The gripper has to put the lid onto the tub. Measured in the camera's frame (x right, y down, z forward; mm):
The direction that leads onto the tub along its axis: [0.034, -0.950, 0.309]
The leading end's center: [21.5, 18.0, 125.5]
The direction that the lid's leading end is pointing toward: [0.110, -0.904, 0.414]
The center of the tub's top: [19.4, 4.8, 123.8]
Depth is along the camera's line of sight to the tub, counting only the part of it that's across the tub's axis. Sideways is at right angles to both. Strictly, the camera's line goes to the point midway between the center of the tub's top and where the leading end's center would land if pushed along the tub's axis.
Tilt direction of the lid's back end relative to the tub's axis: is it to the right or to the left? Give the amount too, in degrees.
3° left
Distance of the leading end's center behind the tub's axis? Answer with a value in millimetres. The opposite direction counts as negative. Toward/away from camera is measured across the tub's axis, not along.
+6
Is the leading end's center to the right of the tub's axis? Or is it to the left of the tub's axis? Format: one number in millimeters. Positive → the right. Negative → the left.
+2
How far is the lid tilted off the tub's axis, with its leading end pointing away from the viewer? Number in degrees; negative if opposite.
+7
